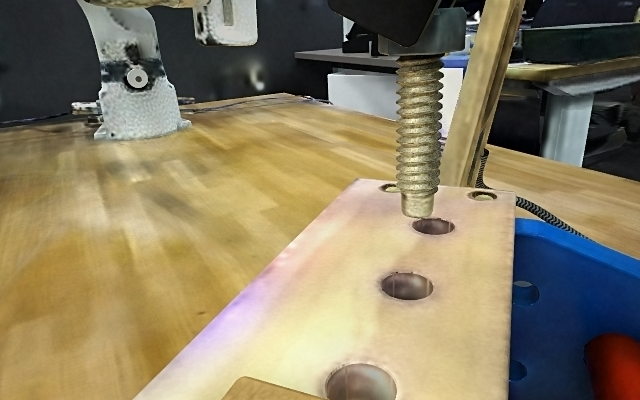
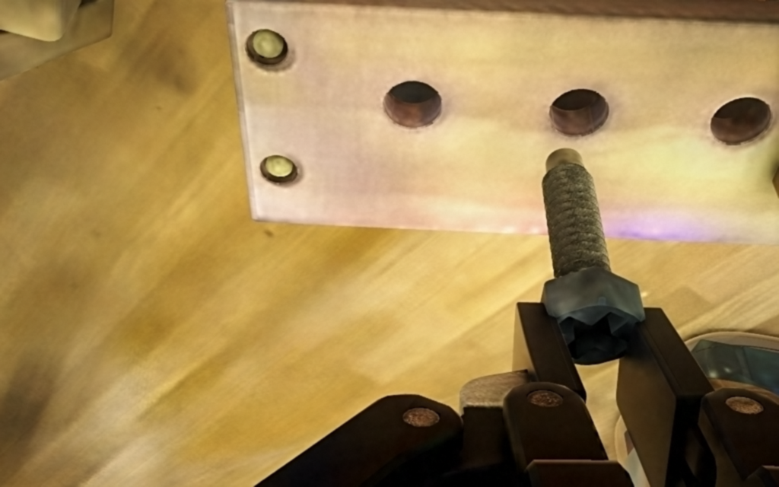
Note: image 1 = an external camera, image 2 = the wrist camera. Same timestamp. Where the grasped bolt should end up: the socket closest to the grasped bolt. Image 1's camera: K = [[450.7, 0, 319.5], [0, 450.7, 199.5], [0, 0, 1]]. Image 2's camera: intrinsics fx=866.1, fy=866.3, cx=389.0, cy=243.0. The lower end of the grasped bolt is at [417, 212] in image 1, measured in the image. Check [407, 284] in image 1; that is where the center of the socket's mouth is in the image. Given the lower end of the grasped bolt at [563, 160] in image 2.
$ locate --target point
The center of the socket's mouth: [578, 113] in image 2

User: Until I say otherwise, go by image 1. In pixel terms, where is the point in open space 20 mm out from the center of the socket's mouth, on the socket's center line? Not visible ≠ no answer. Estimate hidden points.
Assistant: [408, 218]
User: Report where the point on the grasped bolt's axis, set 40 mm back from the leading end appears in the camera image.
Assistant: [419, 59]
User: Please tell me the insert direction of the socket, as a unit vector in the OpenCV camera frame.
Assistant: [0.05, 0.93, 0.37]
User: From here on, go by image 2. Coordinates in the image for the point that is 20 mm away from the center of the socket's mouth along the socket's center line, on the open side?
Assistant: [587, 166]
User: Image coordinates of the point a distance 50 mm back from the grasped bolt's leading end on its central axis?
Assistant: [591, 333]
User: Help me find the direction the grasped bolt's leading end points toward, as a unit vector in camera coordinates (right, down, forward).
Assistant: [0.03, -0.72, 0.69]
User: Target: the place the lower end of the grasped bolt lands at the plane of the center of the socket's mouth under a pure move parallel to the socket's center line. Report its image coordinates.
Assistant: [555, 109]
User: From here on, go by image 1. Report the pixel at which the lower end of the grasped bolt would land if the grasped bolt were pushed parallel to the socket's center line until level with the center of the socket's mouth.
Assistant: [415, 275]
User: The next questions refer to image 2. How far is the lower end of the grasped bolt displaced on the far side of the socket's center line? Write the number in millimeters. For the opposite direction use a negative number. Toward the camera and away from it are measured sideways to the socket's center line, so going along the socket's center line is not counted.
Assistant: -2.7
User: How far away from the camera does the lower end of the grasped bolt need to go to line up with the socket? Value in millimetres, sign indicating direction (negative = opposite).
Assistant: 2.7
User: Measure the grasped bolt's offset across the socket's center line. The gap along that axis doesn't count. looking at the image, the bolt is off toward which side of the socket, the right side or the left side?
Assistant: the left side
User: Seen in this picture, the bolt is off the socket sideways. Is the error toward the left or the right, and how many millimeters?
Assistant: Toward the left, 5.1 mm
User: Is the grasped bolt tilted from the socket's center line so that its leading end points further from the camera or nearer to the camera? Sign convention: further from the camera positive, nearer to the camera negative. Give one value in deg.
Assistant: -1
